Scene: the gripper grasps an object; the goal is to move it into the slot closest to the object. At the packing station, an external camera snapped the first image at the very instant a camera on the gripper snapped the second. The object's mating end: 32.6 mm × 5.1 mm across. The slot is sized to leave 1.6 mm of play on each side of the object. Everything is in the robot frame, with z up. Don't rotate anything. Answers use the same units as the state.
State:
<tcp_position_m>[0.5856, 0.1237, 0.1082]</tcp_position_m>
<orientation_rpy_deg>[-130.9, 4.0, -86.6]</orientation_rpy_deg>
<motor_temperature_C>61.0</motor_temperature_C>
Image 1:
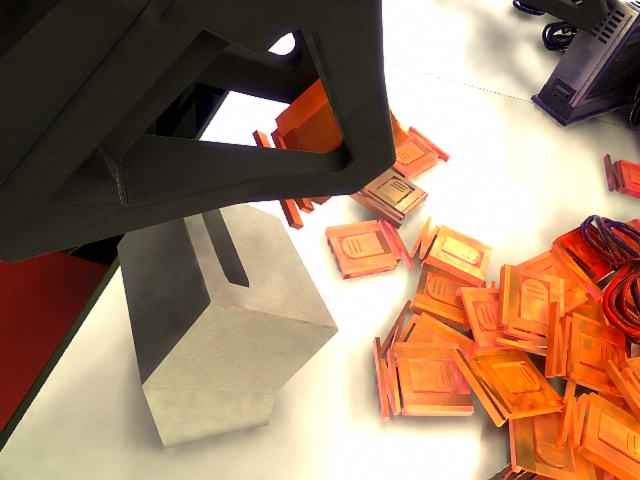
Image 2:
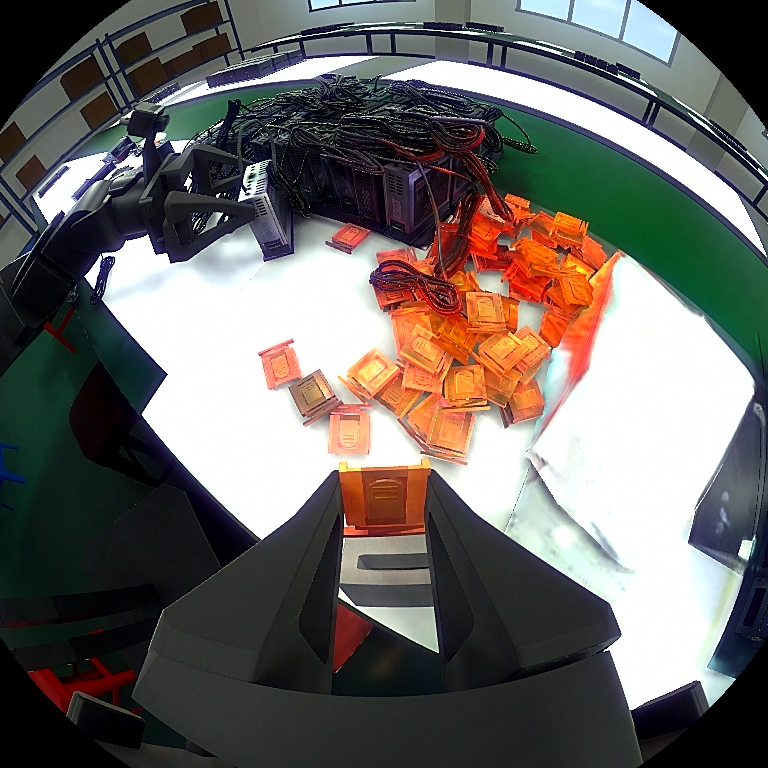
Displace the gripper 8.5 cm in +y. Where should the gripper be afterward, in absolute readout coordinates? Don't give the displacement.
[0.5856, 0.2087, 0.1082]
